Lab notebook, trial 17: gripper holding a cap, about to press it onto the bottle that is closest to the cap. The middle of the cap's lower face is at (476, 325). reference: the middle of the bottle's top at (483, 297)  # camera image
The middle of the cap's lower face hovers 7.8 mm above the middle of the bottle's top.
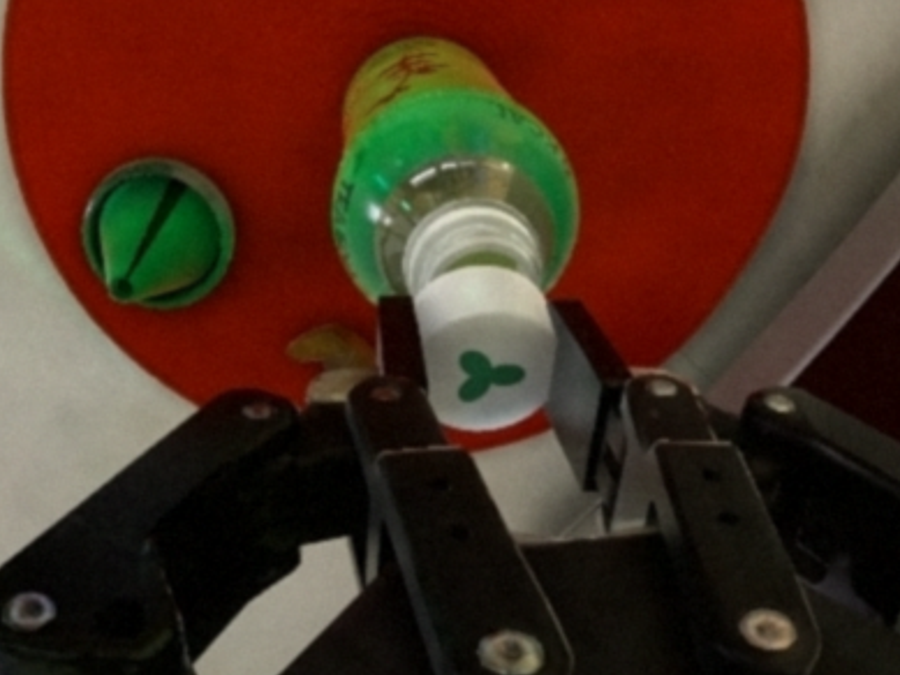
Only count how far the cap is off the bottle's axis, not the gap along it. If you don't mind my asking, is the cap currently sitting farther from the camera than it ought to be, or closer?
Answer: farther
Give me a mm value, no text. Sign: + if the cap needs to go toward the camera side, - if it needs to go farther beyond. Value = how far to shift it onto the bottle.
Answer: 1.9
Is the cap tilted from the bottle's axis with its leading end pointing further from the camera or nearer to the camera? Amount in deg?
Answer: 11° nearer
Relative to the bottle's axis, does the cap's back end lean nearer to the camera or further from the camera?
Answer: further
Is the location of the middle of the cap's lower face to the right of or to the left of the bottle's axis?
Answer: left
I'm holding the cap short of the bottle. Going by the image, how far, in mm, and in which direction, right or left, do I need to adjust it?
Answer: 3.2 mm, right
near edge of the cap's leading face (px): (457, 266)
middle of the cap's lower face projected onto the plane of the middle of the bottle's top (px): (471, 310)
